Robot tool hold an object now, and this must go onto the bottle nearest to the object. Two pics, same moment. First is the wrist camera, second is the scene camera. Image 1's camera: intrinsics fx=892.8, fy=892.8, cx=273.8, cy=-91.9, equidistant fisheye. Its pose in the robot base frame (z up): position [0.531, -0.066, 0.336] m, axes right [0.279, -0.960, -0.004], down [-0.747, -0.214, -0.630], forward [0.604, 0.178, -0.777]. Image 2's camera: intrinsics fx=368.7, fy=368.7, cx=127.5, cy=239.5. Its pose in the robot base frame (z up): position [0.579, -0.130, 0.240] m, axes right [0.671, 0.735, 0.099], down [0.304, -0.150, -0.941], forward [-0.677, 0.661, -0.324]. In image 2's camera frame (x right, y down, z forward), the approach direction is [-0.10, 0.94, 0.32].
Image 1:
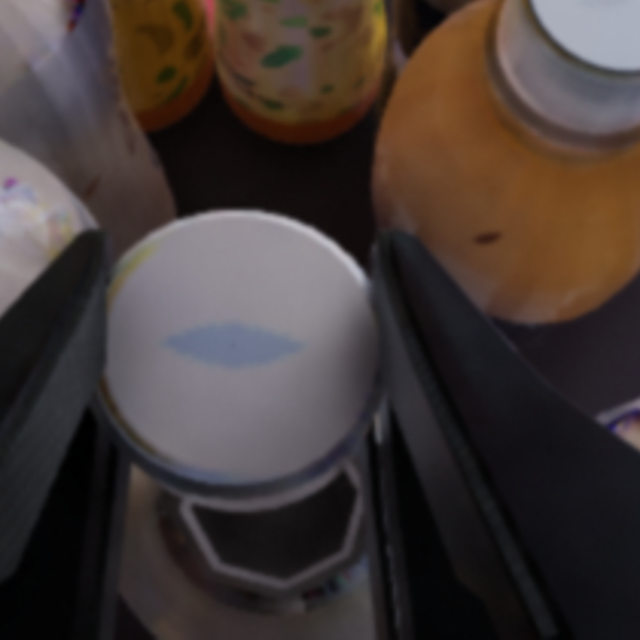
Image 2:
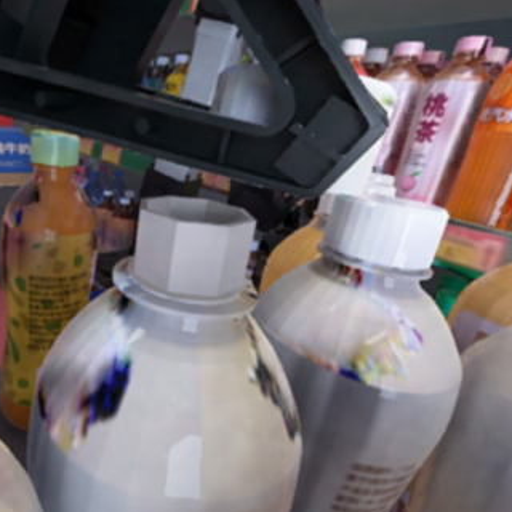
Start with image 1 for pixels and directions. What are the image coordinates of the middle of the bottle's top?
[275, 500]
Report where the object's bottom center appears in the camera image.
[243, 383]
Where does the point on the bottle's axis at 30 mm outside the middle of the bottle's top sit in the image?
[275, 495]
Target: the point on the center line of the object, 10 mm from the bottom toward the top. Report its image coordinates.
[237, 364]
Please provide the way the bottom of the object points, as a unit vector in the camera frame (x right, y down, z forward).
[0.02, 0.67, 0.74]
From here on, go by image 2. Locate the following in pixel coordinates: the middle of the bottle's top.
[195, 208]
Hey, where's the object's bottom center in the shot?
[274, 177]
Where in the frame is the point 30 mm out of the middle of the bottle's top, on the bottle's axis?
[220, 56]
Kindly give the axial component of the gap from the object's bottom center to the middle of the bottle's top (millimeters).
9
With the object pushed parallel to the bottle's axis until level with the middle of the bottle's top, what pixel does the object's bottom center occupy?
[264, 220]
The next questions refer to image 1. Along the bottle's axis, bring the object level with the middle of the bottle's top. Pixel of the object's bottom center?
[245, 393]
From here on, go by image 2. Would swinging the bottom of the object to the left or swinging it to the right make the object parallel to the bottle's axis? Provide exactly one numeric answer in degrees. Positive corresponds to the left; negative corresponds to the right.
-3
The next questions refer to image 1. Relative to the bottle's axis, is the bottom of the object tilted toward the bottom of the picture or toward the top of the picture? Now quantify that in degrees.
3 degrees down
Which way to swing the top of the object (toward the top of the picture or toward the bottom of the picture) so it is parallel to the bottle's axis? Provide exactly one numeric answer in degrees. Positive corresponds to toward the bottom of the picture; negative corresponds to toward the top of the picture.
3
